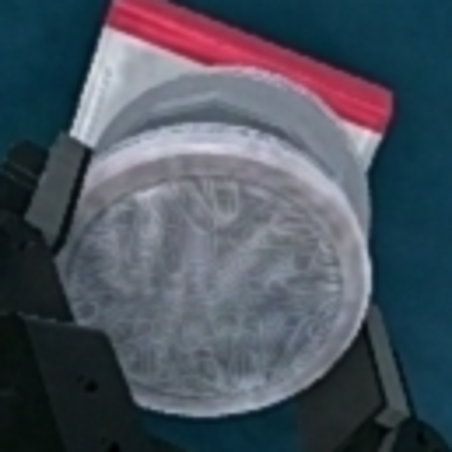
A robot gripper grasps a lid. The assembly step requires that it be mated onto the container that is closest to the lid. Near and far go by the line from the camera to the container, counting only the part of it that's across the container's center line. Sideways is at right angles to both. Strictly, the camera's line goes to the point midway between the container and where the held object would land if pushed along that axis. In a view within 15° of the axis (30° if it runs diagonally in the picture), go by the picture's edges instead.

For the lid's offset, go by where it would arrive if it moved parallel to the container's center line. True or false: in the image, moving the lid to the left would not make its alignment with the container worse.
True
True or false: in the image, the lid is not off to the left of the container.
True
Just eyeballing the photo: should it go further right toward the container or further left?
It should go further left.
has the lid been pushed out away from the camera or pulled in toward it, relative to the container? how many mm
pushed out away from the camera, 3 mm
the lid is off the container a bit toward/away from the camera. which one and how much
away, 3 mm
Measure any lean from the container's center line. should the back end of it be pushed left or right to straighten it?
left
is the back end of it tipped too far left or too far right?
right
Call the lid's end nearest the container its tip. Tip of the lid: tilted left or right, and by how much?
Left by 14.4°
